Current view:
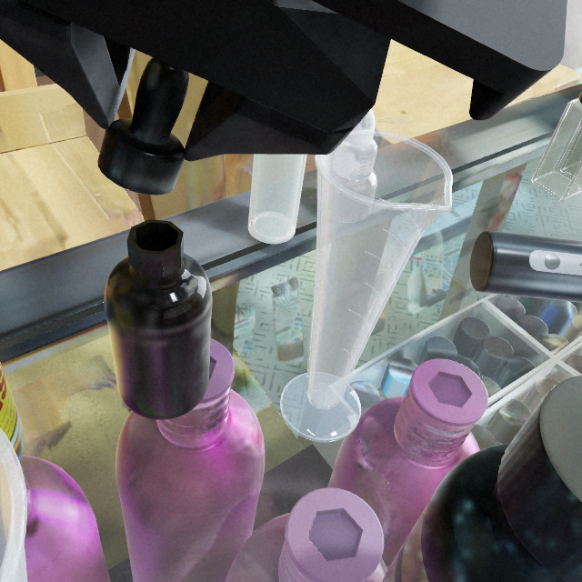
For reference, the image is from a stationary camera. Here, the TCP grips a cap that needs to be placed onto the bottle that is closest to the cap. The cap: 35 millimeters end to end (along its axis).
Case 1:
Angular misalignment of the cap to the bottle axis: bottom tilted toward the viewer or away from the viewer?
Toward

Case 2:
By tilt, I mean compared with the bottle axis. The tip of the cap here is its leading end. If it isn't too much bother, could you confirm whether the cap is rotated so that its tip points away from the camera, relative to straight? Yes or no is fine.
No

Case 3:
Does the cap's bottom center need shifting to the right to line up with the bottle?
Yes

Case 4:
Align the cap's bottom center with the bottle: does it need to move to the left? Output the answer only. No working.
No

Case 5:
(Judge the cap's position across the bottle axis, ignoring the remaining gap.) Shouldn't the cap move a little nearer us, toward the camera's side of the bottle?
Yes

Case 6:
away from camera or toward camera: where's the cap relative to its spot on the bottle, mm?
away from camera, 3.2 mm
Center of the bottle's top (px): (155, 236)
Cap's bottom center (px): (136, 175)
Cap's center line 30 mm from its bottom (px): (166, 76)
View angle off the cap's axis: 63°
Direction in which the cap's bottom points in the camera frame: [-0.40, 0.75, 0.53]
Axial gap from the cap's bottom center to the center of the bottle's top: 19.9 mm
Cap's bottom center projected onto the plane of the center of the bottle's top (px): (140, 230)
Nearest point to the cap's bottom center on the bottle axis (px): (152, 182)
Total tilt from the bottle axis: 19°
